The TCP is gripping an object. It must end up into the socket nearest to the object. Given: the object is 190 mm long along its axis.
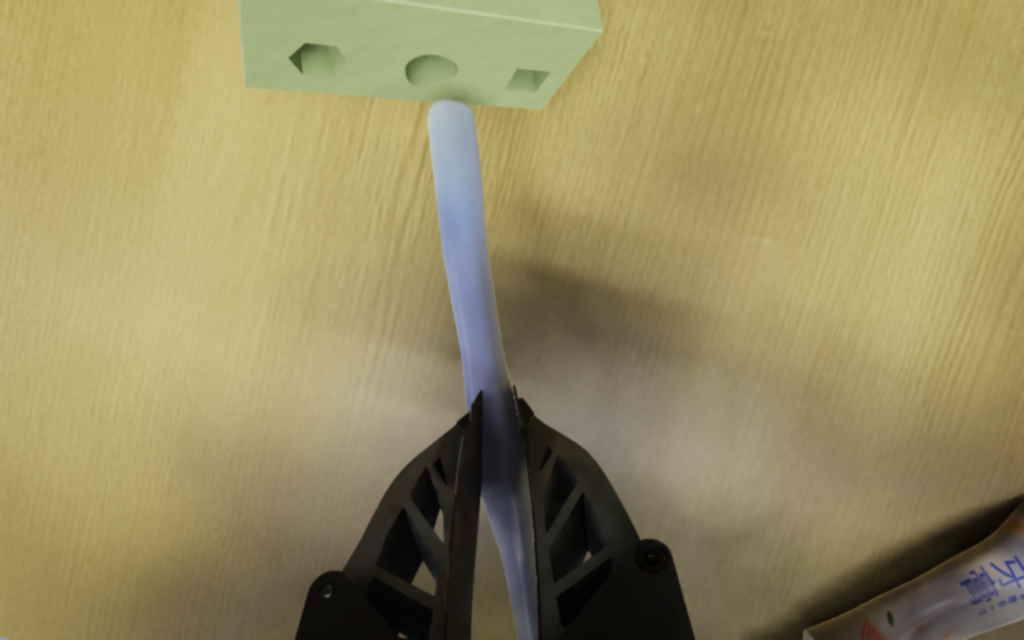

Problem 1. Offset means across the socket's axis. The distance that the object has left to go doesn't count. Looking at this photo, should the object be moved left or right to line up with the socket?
It should be moved left.
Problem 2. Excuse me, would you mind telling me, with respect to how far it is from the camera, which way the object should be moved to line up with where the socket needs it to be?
Farther from the camera
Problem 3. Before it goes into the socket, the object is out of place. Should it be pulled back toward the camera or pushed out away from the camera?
Pushed out
